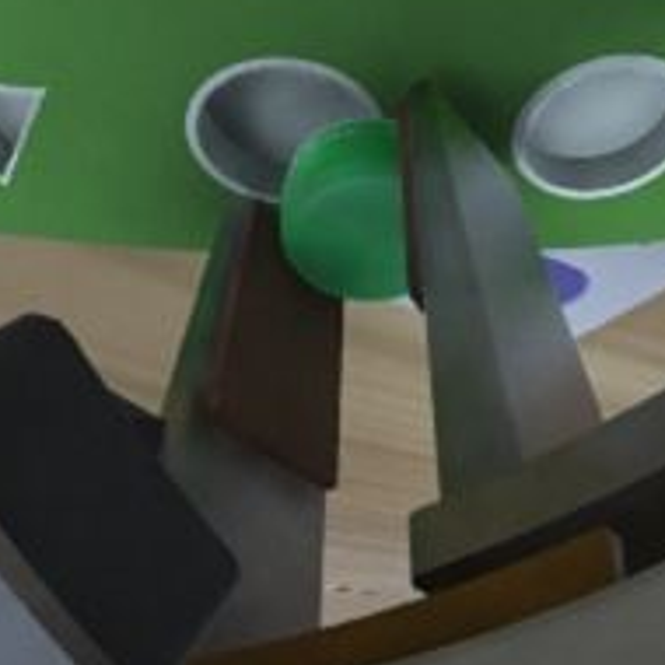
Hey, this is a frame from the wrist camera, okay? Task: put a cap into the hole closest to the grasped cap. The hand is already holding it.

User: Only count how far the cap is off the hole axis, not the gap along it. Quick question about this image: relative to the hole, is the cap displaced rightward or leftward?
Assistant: It's displaced rightward.

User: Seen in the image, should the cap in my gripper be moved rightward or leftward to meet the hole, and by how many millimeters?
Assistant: Leftward, 15 mm

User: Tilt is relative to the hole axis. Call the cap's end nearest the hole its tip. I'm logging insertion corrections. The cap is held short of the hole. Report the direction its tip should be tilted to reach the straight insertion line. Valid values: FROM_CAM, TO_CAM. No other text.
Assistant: TO_CAM

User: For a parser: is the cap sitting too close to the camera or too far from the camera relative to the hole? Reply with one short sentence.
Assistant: It is too far from the camera.

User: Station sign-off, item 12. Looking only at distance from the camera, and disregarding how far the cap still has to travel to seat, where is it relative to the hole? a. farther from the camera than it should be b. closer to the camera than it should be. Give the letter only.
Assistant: a
